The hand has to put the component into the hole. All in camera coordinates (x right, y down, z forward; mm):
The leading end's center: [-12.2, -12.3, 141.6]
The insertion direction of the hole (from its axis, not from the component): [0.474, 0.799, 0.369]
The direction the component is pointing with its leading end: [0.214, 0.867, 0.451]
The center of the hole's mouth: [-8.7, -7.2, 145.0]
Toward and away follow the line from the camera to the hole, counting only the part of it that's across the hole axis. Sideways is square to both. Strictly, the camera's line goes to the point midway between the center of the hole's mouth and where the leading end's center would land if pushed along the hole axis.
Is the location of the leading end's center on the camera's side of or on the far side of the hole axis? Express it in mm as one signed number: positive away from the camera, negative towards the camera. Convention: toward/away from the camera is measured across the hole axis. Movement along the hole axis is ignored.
-0.9

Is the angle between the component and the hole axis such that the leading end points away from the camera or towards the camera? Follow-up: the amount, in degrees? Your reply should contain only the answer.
7° away

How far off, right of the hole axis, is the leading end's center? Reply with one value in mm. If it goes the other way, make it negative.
-0.4

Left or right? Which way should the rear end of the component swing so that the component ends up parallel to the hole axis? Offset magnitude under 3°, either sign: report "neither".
left
